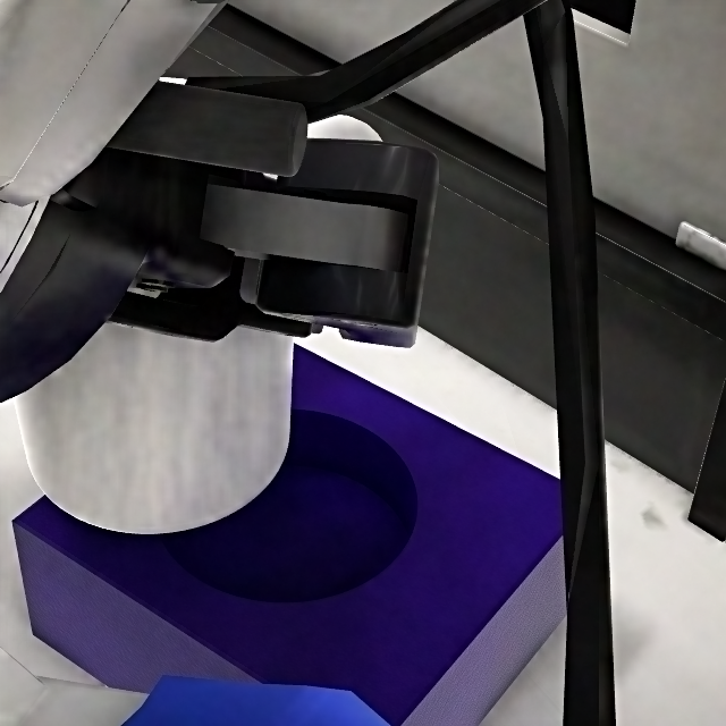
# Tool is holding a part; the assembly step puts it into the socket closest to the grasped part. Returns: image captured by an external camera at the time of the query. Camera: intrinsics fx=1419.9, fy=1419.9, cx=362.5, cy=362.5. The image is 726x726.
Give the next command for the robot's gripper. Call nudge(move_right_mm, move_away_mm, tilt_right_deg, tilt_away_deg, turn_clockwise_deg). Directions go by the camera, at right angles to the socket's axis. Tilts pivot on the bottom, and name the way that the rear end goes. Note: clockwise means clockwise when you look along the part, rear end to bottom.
nudge(30.3, -6.6, 1, -2, 0)

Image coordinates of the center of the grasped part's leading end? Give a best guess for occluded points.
x=160, y=449

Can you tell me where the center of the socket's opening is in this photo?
x=286, y=499

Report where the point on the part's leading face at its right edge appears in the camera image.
x=282, y=442

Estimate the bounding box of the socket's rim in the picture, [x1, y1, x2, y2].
[153, 409, 417, 602]

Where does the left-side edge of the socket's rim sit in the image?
x=152, y=505

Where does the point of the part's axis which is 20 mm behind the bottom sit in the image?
x=154, y=386

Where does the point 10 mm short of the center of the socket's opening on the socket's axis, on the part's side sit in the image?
x=286, y=470

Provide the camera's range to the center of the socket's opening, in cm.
35.5 cm

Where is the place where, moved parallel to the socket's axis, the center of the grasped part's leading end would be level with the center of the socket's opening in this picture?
x=163, y=485

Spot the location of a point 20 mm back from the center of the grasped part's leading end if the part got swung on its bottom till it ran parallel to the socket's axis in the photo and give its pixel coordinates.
x=155, y=388
